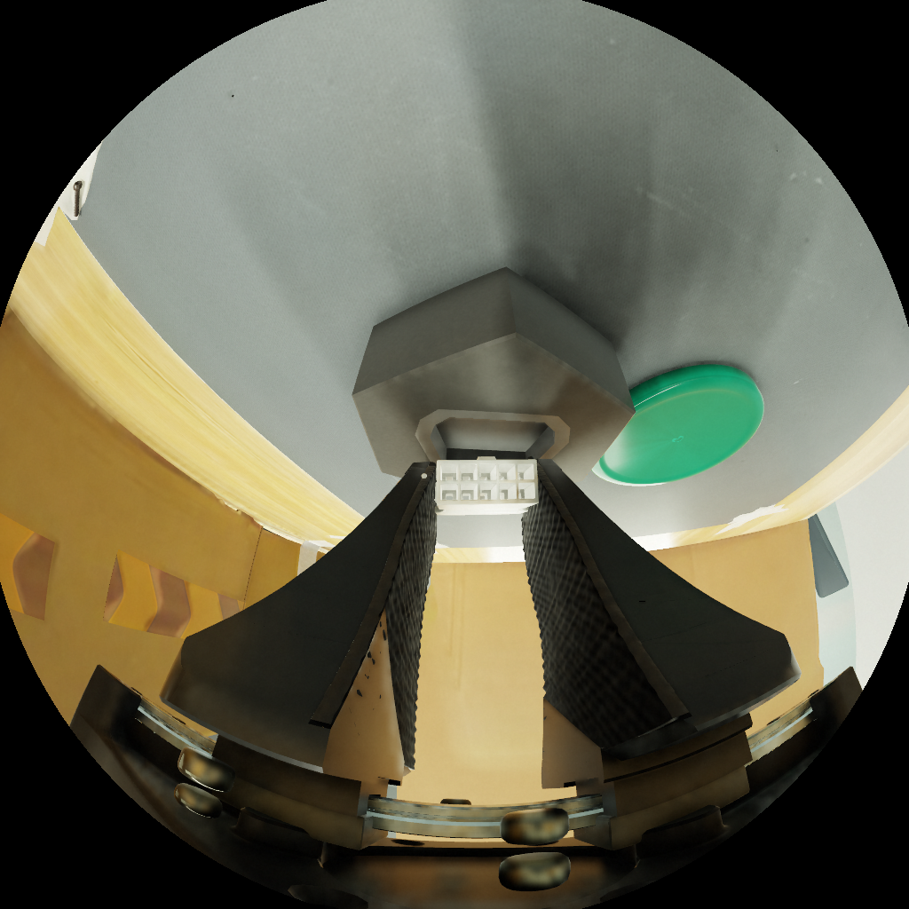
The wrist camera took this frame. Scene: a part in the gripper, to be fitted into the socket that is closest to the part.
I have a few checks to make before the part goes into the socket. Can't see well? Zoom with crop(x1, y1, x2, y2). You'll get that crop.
crop(370, 300, 630, 560)
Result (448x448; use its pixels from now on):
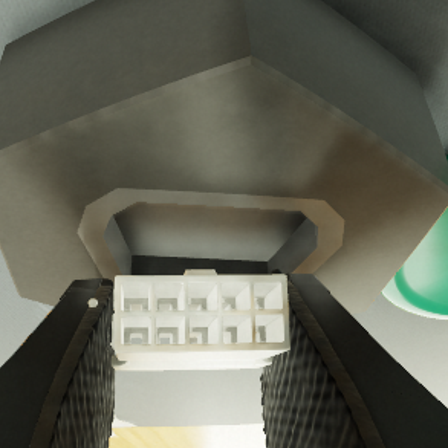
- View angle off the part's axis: 78.2°
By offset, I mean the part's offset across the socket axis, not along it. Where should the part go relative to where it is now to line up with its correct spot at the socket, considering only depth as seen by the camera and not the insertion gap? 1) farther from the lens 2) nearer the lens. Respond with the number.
1
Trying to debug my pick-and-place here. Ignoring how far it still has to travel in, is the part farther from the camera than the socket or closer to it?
Closer
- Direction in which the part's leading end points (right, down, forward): [-0.01, -0.97, 0.24]
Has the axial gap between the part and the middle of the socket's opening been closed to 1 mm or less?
No
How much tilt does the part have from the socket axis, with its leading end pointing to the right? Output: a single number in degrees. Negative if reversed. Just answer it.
-1.3
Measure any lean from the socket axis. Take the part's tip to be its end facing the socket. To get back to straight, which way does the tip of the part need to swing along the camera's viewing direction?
Away from the camera
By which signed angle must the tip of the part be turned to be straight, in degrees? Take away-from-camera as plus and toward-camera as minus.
+15.5°
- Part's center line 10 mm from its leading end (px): (194, 353)
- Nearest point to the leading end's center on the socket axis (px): (210, 302)
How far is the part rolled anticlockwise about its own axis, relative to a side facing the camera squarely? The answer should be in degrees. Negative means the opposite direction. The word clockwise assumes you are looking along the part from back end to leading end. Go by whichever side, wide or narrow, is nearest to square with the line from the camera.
-5.8
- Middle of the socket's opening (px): (209, 254)
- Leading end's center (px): (192, 285)
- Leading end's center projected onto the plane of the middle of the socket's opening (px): (193, 234)
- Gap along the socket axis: 9 mm
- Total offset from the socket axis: 6 mm
